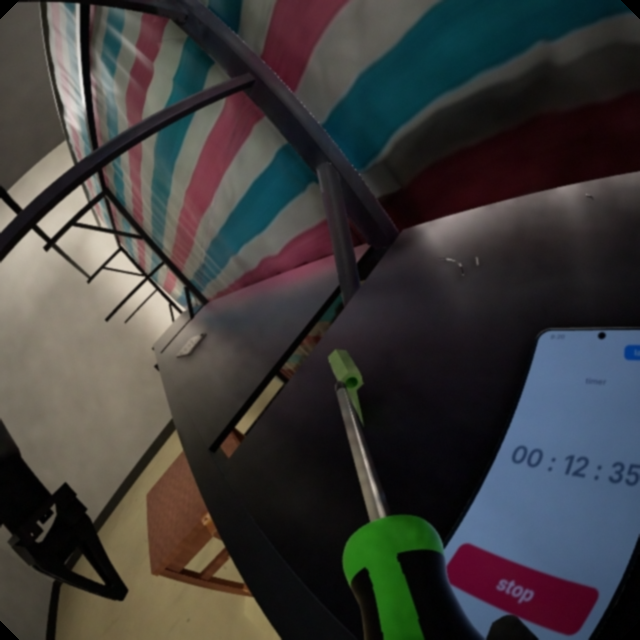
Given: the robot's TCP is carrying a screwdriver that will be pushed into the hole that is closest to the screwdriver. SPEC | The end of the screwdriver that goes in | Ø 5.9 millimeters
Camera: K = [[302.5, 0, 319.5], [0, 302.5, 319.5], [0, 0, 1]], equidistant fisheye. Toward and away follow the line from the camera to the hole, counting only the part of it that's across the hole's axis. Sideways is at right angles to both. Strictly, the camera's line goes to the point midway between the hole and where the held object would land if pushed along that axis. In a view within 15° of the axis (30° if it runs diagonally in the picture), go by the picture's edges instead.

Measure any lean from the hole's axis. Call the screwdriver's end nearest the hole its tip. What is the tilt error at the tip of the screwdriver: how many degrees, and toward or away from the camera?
13° away from the camera
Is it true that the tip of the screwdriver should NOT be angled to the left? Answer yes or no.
no
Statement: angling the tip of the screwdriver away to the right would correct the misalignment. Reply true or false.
false
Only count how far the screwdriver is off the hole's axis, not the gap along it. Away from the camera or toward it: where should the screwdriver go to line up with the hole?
Away from it
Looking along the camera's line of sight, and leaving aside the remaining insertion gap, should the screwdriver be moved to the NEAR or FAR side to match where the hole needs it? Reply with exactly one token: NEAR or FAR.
FAR
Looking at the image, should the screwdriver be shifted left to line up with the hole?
No
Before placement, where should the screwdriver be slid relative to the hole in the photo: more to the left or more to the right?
It should be slid more to the right.
